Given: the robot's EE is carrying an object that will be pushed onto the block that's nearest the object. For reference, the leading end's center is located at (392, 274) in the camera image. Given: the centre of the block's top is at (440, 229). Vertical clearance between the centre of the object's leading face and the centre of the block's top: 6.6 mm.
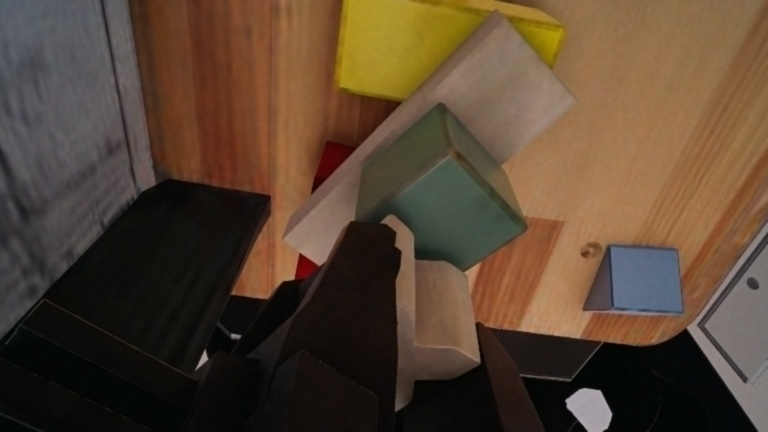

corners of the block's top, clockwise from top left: (350, 227), (451, 146), (531, 231), (431, 296)
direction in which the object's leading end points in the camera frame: [0.05, -0.56, 0.83]
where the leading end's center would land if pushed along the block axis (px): (392, 256)

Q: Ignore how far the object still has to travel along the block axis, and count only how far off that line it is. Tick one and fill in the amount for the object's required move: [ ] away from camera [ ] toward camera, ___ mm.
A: Toward camera, 7 mm

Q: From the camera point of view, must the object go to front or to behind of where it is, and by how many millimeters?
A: To front, 7 mm

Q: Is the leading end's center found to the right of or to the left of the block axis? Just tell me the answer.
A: left

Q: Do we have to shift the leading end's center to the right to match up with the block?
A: yes

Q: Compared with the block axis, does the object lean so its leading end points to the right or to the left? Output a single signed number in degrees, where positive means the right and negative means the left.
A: 1

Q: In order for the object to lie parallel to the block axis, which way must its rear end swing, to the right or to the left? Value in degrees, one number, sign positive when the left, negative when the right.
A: -1

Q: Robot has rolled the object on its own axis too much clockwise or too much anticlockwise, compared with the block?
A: anticlockwise
